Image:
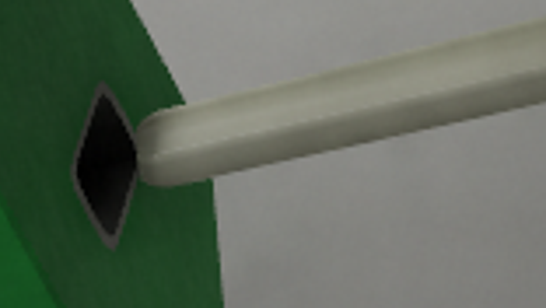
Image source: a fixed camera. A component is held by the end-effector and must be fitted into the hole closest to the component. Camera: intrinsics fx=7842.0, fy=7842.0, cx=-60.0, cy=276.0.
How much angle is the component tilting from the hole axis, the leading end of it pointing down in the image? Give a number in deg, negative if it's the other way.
-5
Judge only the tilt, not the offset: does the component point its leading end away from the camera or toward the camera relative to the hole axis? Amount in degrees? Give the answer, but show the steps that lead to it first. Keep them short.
If it were straight, the component would be seen about 68° from end-on
It's seen about 82° from end-on
Its back end leans 82 - 68 = 14° away from the camera, so its leading end points toward the camera
Answer: toward, 14 degrees
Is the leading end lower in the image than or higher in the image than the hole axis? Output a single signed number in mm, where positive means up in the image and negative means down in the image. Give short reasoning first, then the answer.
Leading end at [139, 154], hole at [107, 164]
Gap along the axis ≈ 4.1 mm
Pushed straight in, it lands at [101, 166]
Its miss has a component of 0.1 px down in the image
Scale that way ≈ 10.46 px/mm
Offset = 0.1 / 10.46 = 0.0 mm
Answer: 0.0
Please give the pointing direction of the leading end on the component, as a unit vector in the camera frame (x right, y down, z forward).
[-0.96, 0.23, 0.16]
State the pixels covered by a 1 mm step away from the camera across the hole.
3.9
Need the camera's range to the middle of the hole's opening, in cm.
75.0 cm
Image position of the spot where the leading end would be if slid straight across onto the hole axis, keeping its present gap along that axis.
[144, 152]
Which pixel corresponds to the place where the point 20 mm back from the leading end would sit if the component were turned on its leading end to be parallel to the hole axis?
[326, 93]
